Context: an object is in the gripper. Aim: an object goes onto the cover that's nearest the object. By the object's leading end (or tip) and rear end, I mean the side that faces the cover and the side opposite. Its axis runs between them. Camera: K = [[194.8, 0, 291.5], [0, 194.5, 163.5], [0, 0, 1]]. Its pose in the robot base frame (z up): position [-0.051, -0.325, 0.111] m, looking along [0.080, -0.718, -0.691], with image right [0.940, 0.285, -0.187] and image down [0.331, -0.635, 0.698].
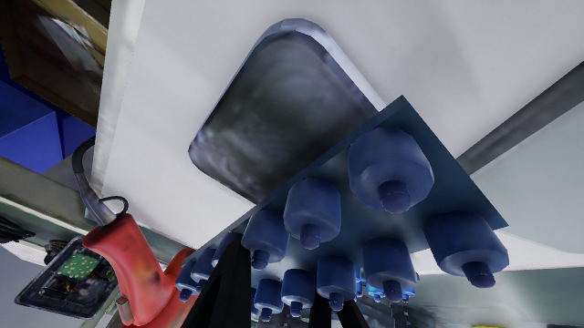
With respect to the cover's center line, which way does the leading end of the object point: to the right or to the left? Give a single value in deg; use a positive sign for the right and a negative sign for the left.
-1
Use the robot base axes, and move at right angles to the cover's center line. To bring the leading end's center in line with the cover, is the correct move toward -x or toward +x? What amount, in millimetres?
8 mm -x
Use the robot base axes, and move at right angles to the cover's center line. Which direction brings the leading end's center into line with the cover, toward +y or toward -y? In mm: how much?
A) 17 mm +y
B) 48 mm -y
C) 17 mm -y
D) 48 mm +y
A
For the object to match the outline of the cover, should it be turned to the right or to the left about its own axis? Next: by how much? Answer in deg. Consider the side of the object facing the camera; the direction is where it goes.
2 degrees right
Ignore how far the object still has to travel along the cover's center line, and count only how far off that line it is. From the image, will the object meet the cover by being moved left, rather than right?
Yes
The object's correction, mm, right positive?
-5 mm
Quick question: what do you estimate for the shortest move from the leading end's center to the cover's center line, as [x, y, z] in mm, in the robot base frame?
[-8.4, 16.8, 0.0]
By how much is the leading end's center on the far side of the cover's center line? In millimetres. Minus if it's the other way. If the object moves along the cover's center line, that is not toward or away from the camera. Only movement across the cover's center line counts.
18
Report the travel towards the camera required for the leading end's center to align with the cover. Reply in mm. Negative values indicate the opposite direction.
18
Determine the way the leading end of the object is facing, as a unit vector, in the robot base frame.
[0.01, -0.13, -0.99]
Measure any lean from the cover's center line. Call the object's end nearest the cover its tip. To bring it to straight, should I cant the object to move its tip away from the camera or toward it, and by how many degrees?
Tip toward the camera, 7°
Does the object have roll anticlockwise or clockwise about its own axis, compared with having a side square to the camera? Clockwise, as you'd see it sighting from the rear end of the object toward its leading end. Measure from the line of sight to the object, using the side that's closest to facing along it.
clockwise
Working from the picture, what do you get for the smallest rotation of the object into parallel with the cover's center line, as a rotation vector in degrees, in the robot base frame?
[7, 0, 0]
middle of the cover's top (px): [295, 171]
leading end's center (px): [289, 243]
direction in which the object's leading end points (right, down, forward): [0.16, -0.61, 0.78]
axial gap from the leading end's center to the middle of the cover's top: 37 mm
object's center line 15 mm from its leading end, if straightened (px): [283, 272]
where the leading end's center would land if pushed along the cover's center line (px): [299, 190]
